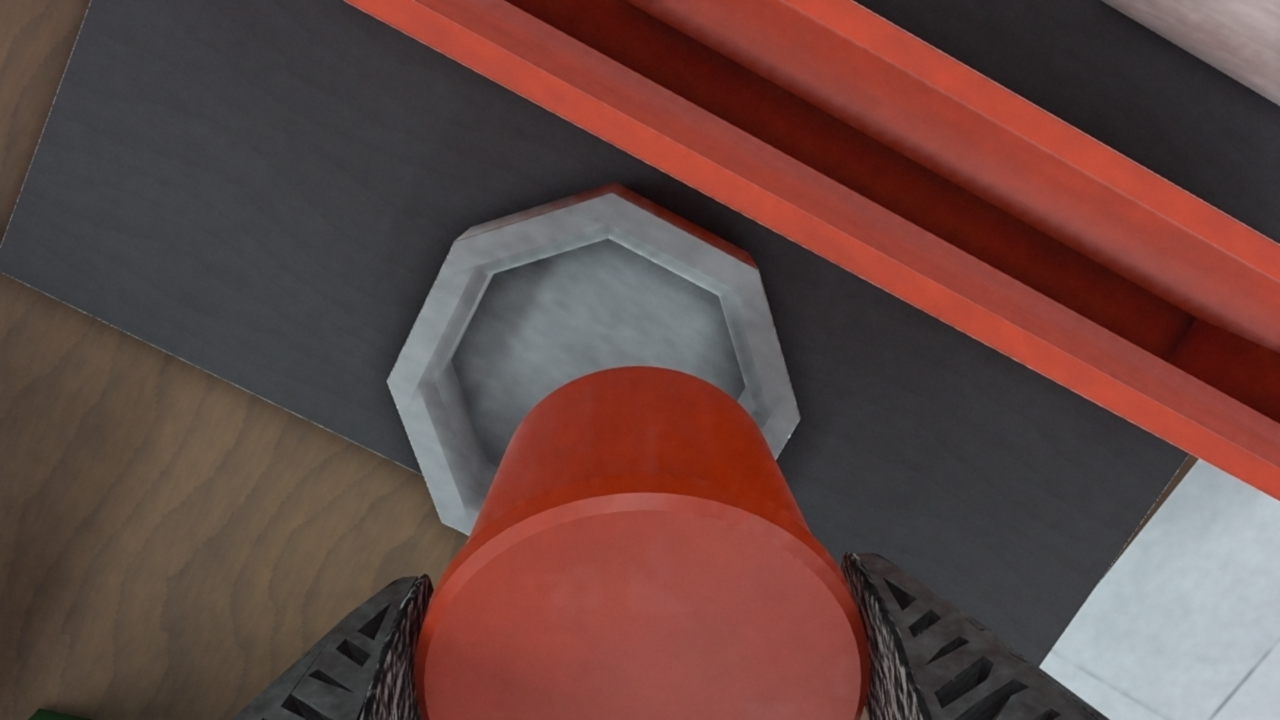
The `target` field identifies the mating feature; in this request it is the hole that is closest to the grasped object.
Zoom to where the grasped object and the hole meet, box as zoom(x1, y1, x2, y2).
zoom(140, 10, 850, 720)
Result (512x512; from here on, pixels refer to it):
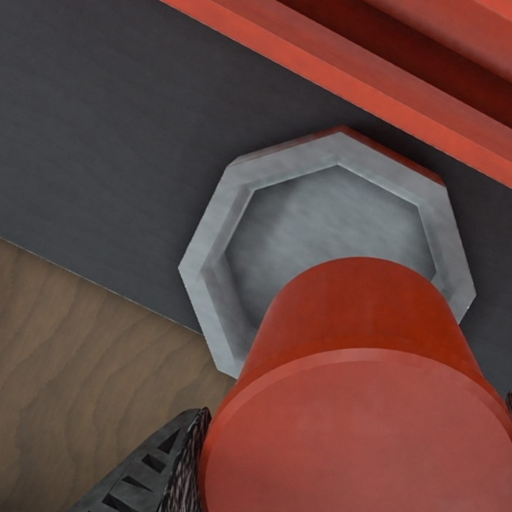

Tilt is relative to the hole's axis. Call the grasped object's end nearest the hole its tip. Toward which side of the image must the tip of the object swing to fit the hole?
Right

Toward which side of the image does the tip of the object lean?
Left

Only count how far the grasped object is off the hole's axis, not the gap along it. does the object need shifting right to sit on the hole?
no

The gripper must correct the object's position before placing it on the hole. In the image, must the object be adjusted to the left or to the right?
To the left

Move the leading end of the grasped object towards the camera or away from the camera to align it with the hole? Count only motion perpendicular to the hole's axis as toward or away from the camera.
Towards

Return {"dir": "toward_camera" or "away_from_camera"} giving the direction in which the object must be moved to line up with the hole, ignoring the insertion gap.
{"dir": "toward_camera"}

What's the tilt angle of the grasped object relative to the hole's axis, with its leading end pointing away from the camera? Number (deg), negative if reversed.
-9

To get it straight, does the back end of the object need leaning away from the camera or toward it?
Toward the camera

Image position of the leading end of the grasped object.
(359, 345)

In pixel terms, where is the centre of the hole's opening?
(326, 281)

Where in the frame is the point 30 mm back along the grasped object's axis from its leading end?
(362, 471)

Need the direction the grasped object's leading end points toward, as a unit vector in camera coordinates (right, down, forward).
[-0.02, -0.42, 0.91]

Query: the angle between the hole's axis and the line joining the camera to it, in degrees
17°

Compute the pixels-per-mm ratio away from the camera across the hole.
4.9

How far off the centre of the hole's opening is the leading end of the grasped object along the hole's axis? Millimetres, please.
26.0 mm

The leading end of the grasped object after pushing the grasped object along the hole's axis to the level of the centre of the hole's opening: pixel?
(359, 295)
